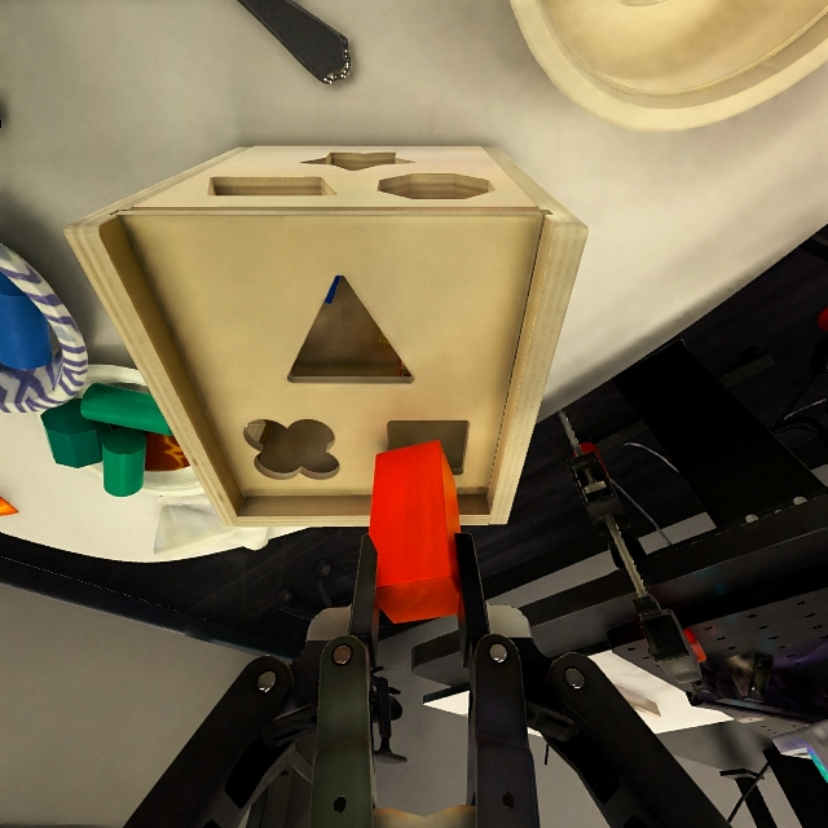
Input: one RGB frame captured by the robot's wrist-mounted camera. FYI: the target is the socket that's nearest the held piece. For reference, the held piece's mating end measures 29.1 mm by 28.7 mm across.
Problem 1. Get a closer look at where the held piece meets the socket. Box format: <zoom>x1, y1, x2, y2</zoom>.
<zoom>250, 350, 540, 640</zoom>
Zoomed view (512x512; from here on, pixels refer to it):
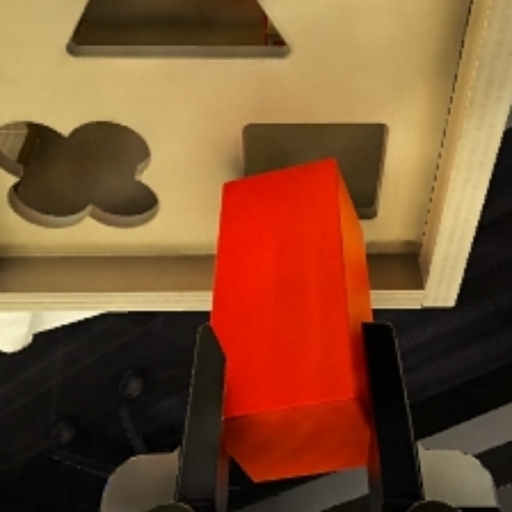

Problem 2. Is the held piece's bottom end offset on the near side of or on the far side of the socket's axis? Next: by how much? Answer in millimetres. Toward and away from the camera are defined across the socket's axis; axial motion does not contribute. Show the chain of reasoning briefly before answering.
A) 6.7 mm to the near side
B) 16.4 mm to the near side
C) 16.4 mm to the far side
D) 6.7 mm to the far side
Leading end at [294, 206], socket at [314, 174]
Gap along the axis ≈ 4.3 mm
Pushed straight in, it lands at [294, 193]
Its miss has a component of 18.0 px to the far side
Scale that way ≈ 2.67 px/mm
Offset = 18.0 / 2.67 = 6.7 mm
Answer: D

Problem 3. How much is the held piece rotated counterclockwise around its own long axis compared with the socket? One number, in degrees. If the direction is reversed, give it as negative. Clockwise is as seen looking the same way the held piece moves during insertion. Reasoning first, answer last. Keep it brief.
Across its leading end, its midline runs from [242, 218] to [349, 193]
Matched to the socket, that would run from [238, 206] to [351, 205]
So it's rolled about 18° counterclockwise
Answer: 18
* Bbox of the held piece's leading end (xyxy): [221, 154, 363, 251]
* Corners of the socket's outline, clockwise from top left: [242, 123], [389, 123], [376, 219], [247, 220]
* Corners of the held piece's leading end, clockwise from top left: [221, 181], [334, 154], [363, 229], [260, 251]
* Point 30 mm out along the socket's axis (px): [319, 273]
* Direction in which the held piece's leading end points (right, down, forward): [-0.02, -0.65, 0.76]
